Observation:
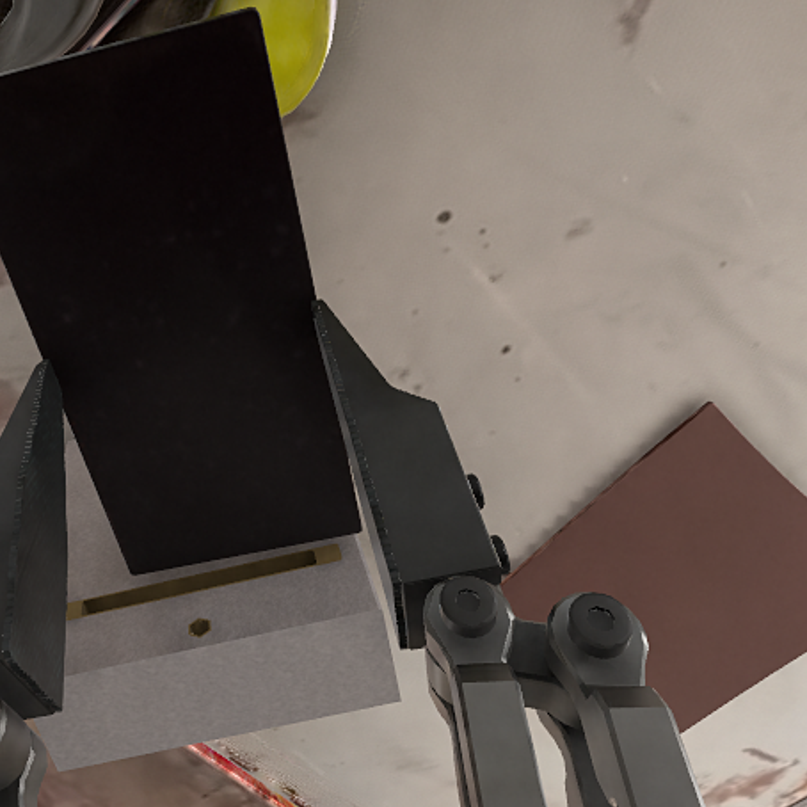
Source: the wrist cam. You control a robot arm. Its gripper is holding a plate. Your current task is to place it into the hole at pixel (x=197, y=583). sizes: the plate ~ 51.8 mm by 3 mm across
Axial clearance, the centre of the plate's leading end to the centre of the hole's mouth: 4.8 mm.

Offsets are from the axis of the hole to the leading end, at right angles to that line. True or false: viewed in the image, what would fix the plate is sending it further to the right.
False
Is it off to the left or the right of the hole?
right
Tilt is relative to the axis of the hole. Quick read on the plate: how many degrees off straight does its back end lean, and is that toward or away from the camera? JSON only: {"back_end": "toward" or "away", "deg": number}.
{"back_end": "toward", "deg": 5}
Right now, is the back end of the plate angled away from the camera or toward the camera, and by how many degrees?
Toward the camera, 5 degrees
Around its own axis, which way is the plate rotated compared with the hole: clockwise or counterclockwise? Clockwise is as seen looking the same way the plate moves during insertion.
Clockwise
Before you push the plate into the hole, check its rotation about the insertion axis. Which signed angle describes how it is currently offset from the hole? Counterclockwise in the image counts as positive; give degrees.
-2°
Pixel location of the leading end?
(245, 550)
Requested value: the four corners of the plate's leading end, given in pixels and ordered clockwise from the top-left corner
(131, 567), (360, 523), (363, 533), (131, 578)
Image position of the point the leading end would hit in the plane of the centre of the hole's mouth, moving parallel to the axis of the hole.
(249, 567)
